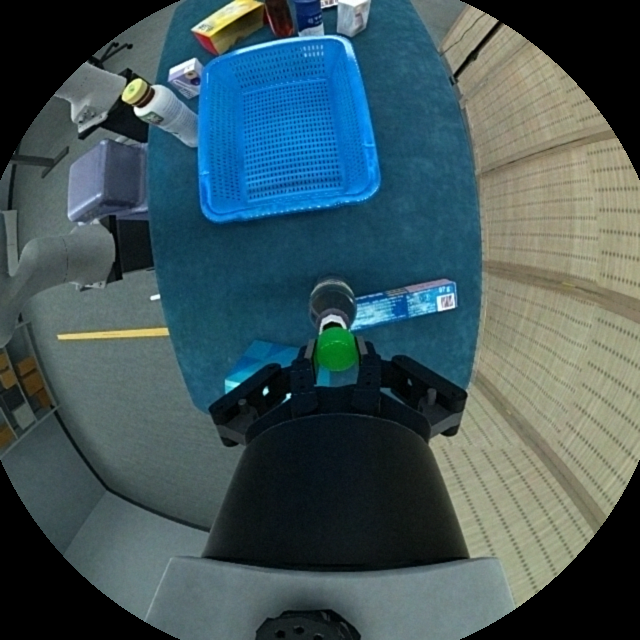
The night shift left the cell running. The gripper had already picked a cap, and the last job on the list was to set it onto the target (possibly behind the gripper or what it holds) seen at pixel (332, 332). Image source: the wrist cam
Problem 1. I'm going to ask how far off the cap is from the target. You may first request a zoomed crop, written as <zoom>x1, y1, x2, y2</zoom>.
<zoom>290, 290, 390, 390</zoom>
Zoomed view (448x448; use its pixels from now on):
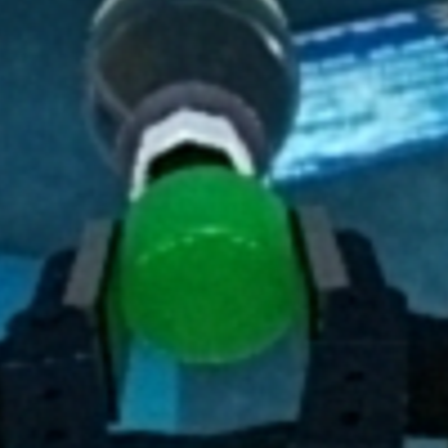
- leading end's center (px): (206, 235)
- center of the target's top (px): (192, 189)
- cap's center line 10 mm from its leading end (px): (208, 269)
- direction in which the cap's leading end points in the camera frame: [0.02, -0.53, 0.84]
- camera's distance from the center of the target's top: 22.1 cm
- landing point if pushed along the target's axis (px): (204, 189)
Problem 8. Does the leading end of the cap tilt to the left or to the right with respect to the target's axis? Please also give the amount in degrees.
0°
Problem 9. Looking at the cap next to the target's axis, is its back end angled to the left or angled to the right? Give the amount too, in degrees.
0°
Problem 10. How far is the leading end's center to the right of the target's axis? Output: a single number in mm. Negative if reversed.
2
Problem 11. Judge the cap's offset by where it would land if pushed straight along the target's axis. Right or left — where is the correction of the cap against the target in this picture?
Left
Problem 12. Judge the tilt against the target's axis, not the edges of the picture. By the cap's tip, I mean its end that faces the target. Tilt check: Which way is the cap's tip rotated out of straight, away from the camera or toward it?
The tip is rotated 15° toward the camera.
